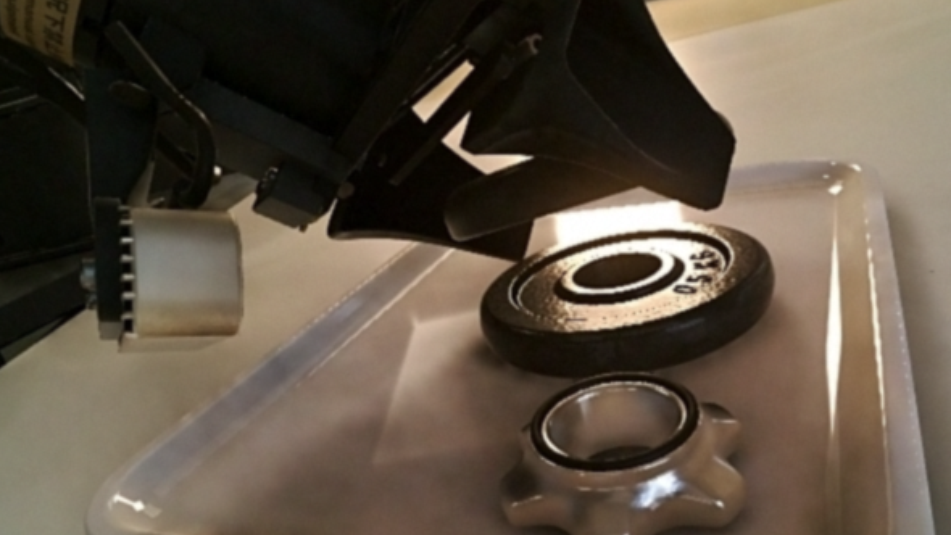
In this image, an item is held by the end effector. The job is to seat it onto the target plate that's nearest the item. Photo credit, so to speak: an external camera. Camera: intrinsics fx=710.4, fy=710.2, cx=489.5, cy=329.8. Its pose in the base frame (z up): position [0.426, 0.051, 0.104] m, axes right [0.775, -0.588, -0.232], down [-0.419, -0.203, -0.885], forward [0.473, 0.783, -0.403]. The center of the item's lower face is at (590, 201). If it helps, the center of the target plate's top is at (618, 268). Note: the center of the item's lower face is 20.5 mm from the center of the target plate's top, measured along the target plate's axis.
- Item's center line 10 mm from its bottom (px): (581, 171)
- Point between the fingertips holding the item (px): (602, 212)
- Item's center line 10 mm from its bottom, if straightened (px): (584, 171)
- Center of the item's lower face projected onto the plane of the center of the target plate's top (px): (601, 259)
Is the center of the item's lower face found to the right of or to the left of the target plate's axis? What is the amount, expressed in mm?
Left, 5 mm
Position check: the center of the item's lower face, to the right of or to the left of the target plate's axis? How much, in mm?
Left, 5 mm
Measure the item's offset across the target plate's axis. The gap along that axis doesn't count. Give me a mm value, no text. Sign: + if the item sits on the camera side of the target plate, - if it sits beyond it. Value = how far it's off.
-11
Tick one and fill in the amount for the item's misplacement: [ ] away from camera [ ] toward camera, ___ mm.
Away from camera, 11 mm
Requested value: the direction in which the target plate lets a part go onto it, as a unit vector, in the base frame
[0.00, 0.00, -1.00]
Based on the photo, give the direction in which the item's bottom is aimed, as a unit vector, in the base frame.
[-0.10, -0.26, -0.96]
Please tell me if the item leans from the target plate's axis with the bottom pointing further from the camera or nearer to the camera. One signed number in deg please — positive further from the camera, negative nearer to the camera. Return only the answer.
-15
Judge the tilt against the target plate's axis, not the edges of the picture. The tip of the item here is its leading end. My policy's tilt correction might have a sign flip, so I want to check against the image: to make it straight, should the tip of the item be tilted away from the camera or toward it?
The tip should be tilted away from the camera.
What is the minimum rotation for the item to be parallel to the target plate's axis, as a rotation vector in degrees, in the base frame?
[15, -6, 0]
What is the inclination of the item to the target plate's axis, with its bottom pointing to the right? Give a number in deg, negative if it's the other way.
5
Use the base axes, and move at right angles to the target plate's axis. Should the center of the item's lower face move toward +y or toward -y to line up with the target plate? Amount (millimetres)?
-y, 12 mm
